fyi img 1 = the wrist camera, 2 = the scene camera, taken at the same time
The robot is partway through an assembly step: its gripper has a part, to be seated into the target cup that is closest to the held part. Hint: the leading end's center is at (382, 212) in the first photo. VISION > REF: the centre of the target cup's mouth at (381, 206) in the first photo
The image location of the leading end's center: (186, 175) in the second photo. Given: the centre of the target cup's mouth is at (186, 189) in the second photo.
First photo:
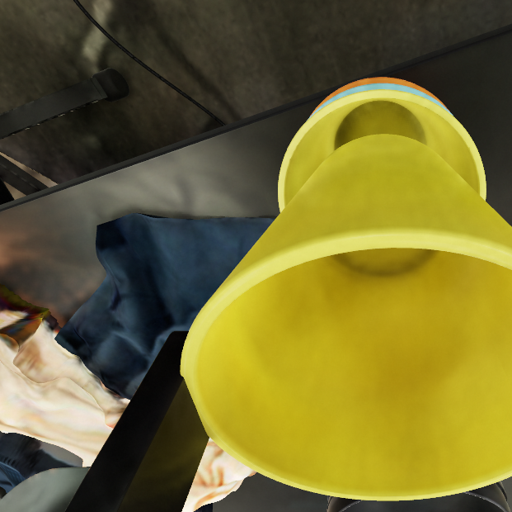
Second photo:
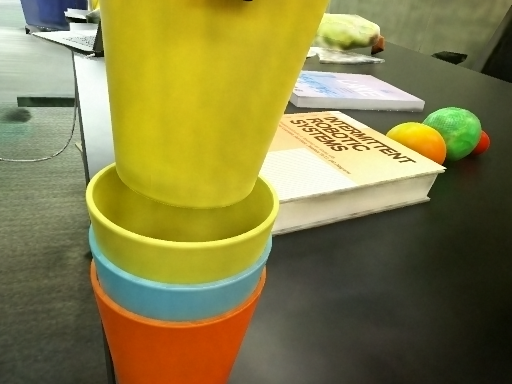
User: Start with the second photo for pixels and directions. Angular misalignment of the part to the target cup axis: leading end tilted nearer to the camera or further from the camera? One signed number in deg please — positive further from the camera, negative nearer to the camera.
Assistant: -0.3
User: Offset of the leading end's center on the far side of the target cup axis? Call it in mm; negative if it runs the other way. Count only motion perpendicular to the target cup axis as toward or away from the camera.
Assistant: +0.5
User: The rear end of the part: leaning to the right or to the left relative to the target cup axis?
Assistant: right
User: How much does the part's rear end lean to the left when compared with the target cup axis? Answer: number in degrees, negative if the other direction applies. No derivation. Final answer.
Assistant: -4.1
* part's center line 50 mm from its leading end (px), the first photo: (386, 299)
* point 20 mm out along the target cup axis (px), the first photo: (382, 228)
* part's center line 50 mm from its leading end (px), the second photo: (205, 51)
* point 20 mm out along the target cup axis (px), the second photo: (189, 145)
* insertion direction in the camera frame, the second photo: [-0.14, 0.87, 0.47]
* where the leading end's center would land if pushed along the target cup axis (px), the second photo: (185, 189)
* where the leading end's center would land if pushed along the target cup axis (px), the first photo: (382, 205)
